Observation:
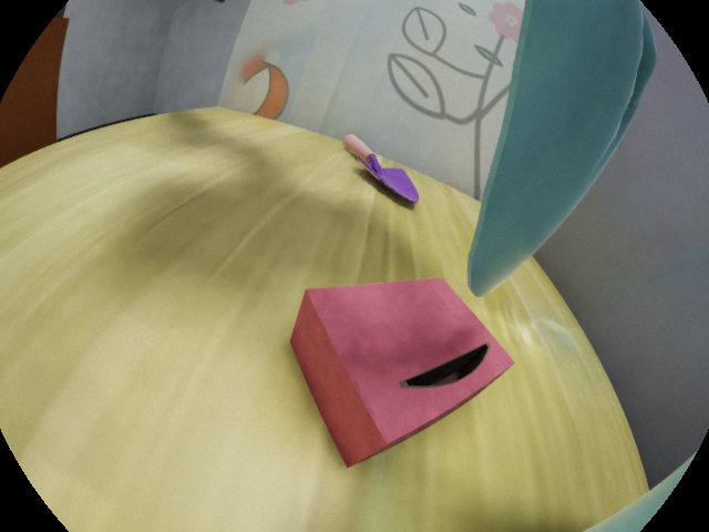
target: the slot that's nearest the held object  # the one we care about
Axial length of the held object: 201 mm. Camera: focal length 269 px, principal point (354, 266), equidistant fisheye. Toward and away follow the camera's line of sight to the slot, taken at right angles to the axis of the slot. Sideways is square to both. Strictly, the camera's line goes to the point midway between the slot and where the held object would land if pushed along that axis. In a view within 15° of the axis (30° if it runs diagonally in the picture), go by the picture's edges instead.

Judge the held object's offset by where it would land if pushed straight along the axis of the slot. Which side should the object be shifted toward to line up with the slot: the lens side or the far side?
the lens side
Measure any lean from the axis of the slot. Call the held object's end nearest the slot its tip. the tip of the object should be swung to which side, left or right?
right
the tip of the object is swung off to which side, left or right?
left
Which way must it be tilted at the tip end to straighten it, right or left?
right
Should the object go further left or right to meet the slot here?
right
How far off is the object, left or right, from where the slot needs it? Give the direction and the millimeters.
9.7 mm left
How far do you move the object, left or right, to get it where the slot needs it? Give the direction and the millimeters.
9.7 mm right
